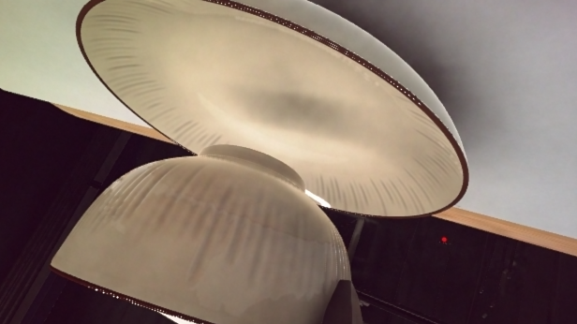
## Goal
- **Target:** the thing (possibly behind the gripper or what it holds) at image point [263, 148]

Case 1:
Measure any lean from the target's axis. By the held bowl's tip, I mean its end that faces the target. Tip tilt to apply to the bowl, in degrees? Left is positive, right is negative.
-4.1°
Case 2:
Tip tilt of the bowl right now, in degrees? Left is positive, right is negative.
+4.1°
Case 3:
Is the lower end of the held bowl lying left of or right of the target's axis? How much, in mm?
0 mm
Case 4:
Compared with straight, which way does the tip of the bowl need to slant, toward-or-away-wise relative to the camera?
Toward the camera
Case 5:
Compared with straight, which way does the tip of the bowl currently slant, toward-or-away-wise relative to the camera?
Away from the camera
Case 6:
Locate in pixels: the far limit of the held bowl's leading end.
[246, 189]
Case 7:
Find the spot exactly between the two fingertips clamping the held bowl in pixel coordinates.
[337, 284]
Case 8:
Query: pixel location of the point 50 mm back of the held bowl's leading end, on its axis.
[216, 274]
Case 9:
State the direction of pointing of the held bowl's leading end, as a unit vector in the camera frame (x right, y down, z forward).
[0.27, -0.87, 0.40]
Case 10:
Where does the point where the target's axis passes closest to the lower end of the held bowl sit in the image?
[253, 172]
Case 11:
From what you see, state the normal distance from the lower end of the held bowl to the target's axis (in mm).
1 mm
